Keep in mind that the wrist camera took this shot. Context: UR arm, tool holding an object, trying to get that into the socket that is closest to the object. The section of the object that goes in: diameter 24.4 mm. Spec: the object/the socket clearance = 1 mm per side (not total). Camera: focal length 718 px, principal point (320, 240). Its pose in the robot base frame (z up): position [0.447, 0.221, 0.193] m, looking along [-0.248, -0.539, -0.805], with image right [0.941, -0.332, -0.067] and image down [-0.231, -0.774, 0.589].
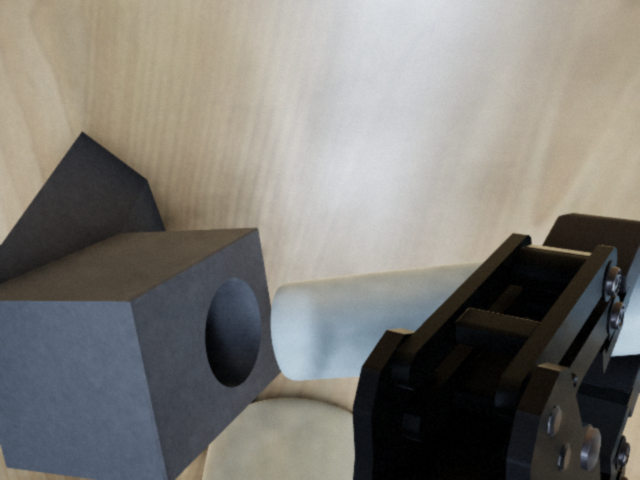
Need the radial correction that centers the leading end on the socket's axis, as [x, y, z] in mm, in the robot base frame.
[-1.2, 5.8, 6.1]
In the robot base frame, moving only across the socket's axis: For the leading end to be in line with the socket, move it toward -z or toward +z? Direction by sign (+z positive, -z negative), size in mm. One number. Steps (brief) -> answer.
Move toward the bottom of the picture ≈ 0.5 mm, along [-0.22, -0.69, 0.69]
Move further from the camera ≈ -8.4 mm, along [0.13, -0.72, -0.68]
z: 0.5 × 0.69 + -8.4 × -0.68 = 6.1 mm
Final answer: 6.1
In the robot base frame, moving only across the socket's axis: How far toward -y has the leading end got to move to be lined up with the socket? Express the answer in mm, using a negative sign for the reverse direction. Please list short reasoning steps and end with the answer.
Move toward the bottom of the picture ≈ 0.5 mm, along [-0.22, -0.69, 0.69]
Move further from the camera ≈ -8.4 mm, along [0.13, -0.72, -0.68]
y: 0.5 × -0.69 + -8.4 × -0.72 = 5.7 mm
Final answer: -5.7
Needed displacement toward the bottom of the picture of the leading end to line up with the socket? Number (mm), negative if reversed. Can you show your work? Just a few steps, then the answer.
Leading end at (286, 331), socket at (235, 332)
Gap along the axis ≈ 9.7 mm
Pushed straight in, it lands at (252, 330)
Its miss has a component of 1.8 px toward the top of the picture
Scale that way ≈ 4.04 px/mm
Offset = 1.8 / 4.04 = 0.4 mm
Final answer: 0.4
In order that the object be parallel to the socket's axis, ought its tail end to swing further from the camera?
no
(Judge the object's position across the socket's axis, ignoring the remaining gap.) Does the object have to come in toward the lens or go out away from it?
in
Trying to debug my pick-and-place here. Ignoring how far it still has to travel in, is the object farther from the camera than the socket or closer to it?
Farther
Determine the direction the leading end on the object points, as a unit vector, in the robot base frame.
[-0.99, 0.07, -0.09]
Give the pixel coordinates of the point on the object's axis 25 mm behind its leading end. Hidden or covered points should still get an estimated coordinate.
(384, 322)
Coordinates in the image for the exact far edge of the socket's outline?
(261, 332)
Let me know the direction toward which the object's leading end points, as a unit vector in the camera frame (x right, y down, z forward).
[-0.95, 0.12, 0.28]
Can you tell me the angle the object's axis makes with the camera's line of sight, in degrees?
70 degrees
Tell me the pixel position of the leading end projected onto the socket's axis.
(270, 333)
